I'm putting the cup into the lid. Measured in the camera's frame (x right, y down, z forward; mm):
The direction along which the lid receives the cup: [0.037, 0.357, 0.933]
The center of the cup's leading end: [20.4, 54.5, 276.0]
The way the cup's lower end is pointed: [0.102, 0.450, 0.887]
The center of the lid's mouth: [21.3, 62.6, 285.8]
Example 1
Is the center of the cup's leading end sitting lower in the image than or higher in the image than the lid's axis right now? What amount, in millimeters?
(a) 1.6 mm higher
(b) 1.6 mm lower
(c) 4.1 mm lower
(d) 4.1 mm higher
d
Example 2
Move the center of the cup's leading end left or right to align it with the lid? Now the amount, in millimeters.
Right, 0.5 mm
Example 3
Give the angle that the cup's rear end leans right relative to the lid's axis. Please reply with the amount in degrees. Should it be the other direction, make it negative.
-4
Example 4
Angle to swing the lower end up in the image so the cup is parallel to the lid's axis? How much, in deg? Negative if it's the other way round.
+6
